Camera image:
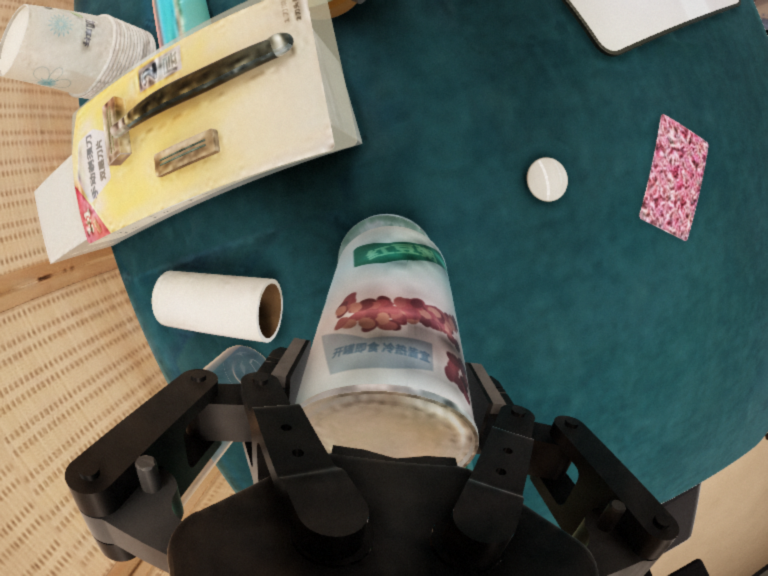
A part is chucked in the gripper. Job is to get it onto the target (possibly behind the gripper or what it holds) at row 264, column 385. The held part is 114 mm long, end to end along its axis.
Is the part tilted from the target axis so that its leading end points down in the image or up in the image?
up

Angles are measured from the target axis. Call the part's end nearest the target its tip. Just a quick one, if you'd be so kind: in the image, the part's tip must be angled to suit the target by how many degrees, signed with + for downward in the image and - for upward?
+16.3°

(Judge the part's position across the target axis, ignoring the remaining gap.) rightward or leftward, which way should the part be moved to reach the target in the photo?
leftward

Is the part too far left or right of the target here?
right
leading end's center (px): (391, 277)
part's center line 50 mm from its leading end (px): (389, 332)
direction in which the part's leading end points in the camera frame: [0.04, -0.54, 0.84]
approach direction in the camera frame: [0.12, -0.28, 0.95]

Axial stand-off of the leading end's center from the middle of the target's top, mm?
Can't tell exactly when looking along the axis: about 12 to 37 mm. A side view would help.
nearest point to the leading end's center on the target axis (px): (379, 275)
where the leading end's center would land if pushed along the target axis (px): (396, 266)
